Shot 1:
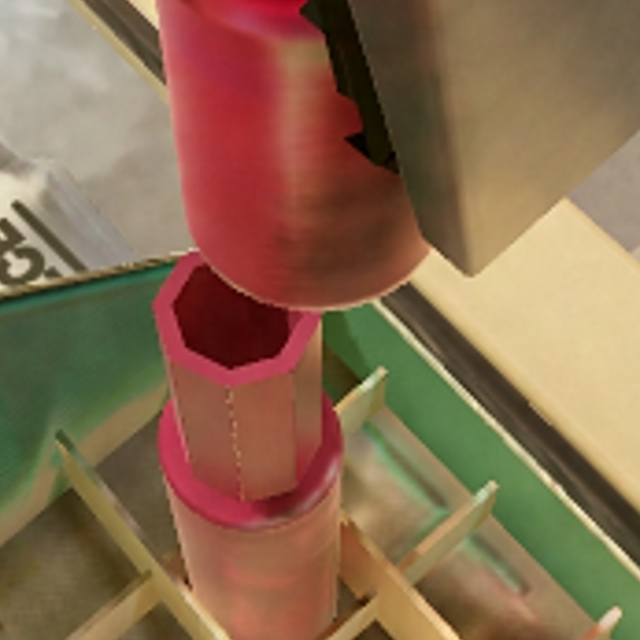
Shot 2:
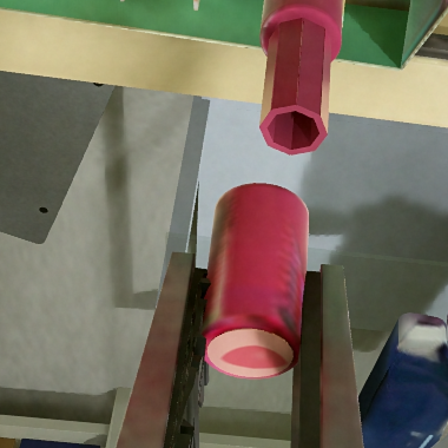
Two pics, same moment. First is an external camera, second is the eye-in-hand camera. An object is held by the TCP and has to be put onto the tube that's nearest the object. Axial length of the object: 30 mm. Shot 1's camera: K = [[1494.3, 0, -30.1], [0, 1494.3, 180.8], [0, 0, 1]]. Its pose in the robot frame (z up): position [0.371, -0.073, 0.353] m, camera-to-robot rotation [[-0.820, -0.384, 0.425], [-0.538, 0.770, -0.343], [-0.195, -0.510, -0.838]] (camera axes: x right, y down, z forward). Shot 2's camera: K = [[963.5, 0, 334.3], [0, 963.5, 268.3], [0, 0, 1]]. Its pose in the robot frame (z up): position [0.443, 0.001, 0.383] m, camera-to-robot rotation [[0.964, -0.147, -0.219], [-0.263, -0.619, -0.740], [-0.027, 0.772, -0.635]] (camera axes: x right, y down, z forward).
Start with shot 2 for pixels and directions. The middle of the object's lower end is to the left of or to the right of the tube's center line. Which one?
Left

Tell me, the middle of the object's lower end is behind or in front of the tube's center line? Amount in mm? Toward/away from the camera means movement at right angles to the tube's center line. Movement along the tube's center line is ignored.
Behind, 4.0 mm

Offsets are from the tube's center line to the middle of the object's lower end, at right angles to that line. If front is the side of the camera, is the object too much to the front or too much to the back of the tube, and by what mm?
Too much to the back, 4.0 mm.

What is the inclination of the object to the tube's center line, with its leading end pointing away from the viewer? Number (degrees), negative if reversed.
-1

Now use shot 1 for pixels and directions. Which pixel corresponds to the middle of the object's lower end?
x=313, y=199

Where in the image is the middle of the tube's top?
x=235, y=310

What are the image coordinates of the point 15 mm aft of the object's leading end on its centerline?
x=313, y=65

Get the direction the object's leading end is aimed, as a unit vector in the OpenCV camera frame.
[0.19, 0.53, 0.83]

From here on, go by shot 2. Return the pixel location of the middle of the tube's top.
x=293, y=130

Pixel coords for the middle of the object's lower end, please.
x=262, y=213

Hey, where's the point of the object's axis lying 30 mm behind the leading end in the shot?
x=250, y=353

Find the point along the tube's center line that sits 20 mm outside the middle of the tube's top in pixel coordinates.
x=287, y=208

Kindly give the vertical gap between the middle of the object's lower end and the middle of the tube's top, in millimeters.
18.3 mm

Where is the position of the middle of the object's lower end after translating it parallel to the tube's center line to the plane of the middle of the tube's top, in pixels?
x=269, y=143

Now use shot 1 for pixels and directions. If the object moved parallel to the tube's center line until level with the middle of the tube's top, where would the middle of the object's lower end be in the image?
x=313, y=319
